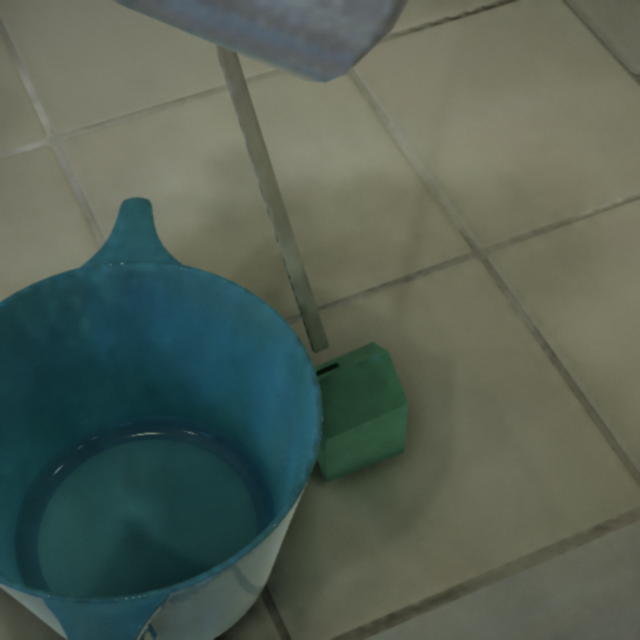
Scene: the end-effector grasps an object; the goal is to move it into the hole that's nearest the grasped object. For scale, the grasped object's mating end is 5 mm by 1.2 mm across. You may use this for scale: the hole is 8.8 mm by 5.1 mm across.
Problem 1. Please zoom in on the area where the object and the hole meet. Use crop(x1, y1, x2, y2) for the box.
crop(250, 250, 420, 420)
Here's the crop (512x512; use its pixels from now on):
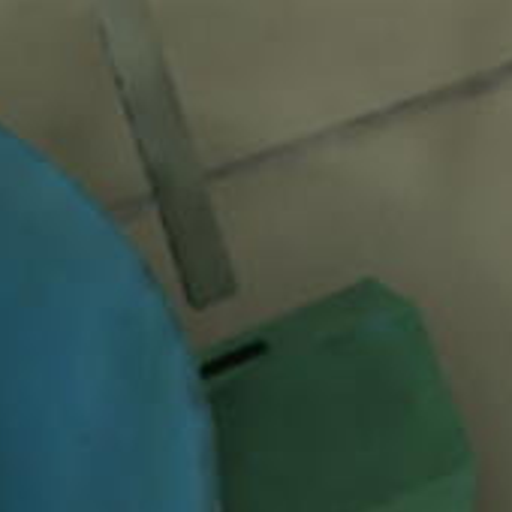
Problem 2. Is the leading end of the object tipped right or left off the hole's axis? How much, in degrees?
4° left
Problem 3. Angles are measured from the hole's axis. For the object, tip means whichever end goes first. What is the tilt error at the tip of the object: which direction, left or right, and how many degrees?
Left, 4°
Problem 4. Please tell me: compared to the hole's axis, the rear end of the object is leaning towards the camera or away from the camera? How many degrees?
7° towards
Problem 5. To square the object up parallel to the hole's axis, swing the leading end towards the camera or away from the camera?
towards
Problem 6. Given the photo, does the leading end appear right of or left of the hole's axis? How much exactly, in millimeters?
1.2 mm right
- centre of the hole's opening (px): (225, 362)
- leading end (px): (215, 301)
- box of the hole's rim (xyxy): [176, 338, 275, 386]
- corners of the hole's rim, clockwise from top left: (176, 375), (262, 338), (275, 348), (188, 386)
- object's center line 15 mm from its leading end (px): (170, 154)
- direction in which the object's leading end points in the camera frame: [0.28, 0.90, 0.34]
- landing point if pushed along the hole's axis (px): (236, 354)
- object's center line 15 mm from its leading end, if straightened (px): (157, 152)
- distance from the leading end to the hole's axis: 1.8 mm
